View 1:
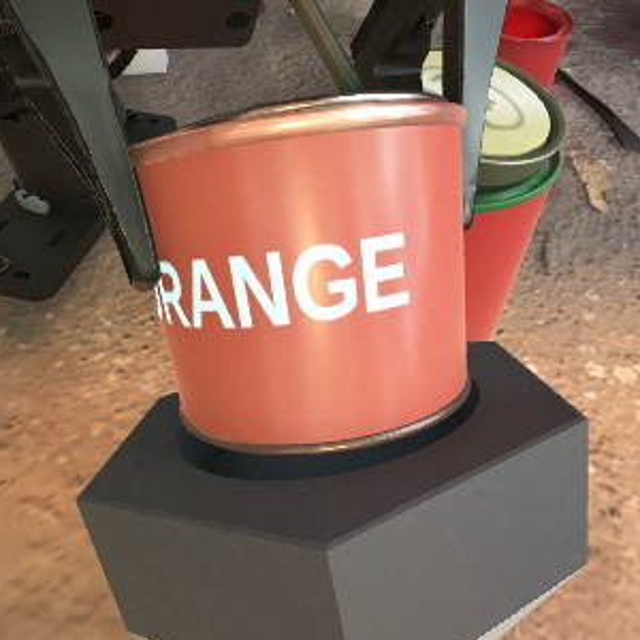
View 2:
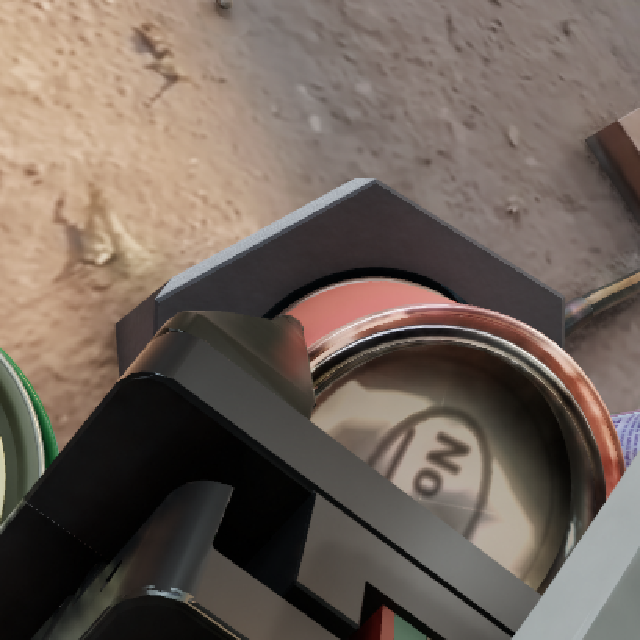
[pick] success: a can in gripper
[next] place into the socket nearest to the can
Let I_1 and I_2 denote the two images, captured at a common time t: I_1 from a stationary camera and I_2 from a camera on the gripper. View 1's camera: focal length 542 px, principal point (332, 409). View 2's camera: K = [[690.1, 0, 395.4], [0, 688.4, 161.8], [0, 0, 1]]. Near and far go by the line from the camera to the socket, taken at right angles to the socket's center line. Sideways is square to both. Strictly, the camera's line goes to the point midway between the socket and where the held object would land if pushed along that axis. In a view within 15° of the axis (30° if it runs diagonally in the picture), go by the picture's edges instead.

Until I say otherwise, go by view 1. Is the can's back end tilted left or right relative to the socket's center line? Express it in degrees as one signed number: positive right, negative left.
+3
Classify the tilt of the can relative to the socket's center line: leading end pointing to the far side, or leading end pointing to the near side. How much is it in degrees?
1° to the far side
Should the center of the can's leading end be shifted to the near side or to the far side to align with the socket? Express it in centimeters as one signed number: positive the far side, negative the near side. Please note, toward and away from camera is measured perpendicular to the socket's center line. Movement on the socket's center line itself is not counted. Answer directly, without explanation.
-0.01
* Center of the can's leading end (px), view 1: (324, 389)
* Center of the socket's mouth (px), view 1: (325, 404)
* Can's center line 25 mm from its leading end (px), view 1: (313, 301)
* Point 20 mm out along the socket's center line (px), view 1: (312, 336)
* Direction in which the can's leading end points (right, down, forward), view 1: [0.11, 0.92, 0.38]
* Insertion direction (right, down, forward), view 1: [0.17, 0.92, 0.36]
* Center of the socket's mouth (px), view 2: (369, 419)
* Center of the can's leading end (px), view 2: (370, 423)
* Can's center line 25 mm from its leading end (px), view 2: (387, 453)
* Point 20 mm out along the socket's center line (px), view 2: (382, 446)
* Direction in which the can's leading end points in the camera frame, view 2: [-0.19, 0.08, 0.98]
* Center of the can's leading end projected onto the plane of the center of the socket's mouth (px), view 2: (368, 418)
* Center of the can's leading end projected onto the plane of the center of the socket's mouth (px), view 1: (326, 403)
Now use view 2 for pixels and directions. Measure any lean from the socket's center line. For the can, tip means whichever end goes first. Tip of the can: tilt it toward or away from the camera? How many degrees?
Toward, 3°
